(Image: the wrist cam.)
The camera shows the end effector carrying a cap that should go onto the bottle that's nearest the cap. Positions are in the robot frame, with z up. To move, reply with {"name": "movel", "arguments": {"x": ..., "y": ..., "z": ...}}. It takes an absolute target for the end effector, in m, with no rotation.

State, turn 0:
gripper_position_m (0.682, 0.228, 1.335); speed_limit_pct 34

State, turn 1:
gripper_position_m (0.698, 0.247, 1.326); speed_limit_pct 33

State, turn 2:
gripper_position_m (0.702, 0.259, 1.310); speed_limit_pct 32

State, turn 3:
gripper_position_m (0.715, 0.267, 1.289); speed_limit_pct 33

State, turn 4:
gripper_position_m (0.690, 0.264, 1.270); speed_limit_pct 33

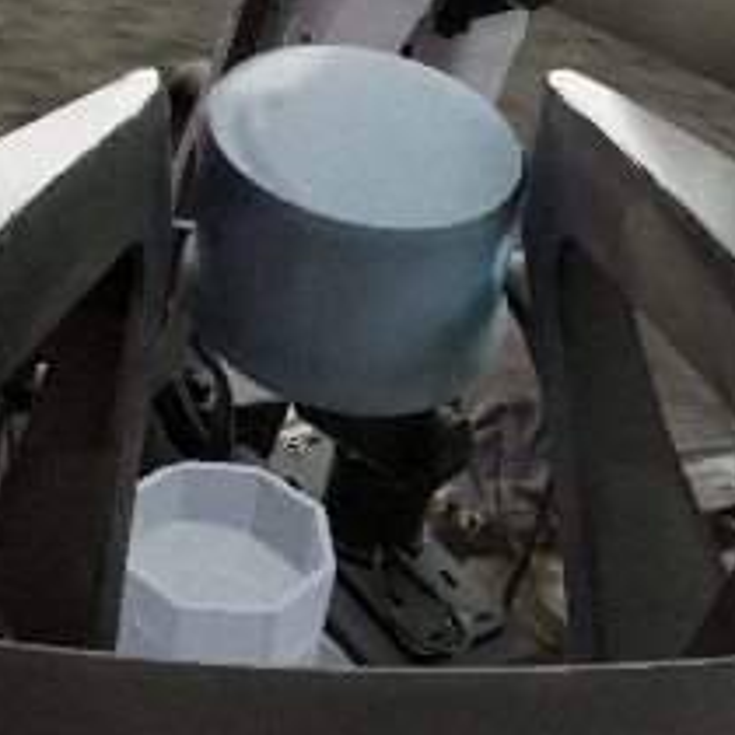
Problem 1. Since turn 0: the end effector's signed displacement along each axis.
(0.008, 0.036, -0.065)
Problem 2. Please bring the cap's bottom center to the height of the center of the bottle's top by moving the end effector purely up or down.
{"name": "movel", "arguments": {"x": 0.690, "y": 0.264, "z": 1.235}}
